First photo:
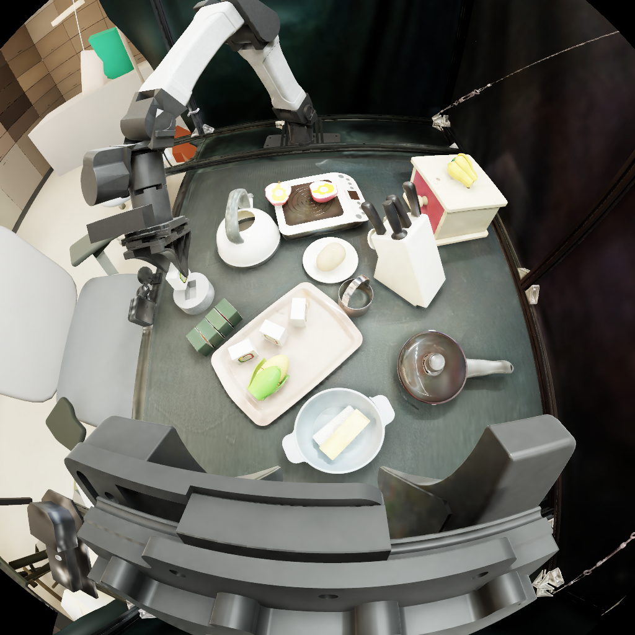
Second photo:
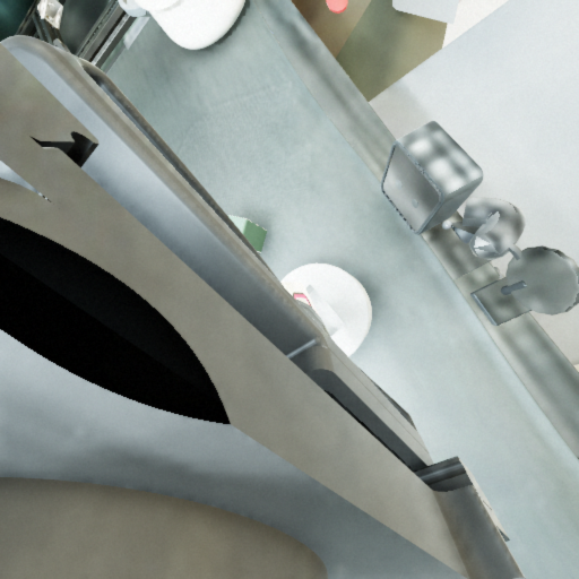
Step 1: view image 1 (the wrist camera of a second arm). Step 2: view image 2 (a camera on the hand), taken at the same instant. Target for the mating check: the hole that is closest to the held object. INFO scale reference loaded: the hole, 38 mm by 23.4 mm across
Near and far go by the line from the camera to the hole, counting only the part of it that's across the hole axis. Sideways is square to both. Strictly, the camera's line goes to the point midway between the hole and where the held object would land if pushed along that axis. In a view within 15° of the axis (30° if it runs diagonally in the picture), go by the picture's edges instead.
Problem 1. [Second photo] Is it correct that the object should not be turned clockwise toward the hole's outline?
Yes
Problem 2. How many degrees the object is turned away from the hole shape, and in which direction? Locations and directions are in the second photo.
14° clockwise
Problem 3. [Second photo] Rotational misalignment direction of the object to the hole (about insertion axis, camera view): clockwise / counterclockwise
clockwise
